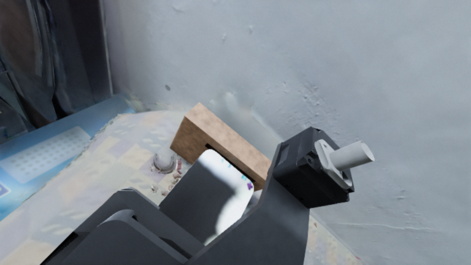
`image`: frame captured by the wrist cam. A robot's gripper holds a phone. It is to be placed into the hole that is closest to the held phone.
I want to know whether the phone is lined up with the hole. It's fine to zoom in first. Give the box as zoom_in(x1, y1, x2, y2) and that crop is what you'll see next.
zoom_in(170, 100, 320, 250)
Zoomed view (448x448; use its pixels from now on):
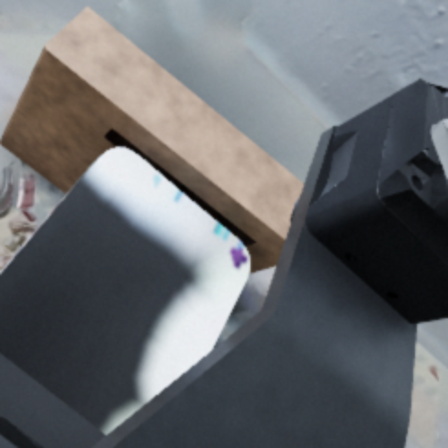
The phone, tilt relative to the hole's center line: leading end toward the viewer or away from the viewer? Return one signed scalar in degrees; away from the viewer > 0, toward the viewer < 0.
-6.4
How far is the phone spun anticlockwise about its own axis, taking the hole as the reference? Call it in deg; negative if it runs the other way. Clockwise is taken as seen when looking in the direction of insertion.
-0.3
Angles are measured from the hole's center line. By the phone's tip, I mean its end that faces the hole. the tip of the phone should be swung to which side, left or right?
left
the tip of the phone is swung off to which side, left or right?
right
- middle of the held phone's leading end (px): [185, 198]
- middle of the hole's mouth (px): [180, 189]
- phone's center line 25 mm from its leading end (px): [148, 255]
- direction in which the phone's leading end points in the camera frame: [0.50, -0.66, 0.55]
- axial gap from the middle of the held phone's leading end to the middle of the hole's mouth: 3 mm
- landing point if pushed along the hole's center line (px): [189, 192]
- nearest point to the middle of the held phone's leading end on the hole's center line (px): [177, 196]
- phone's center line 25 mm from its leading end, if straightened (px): [153, 256]
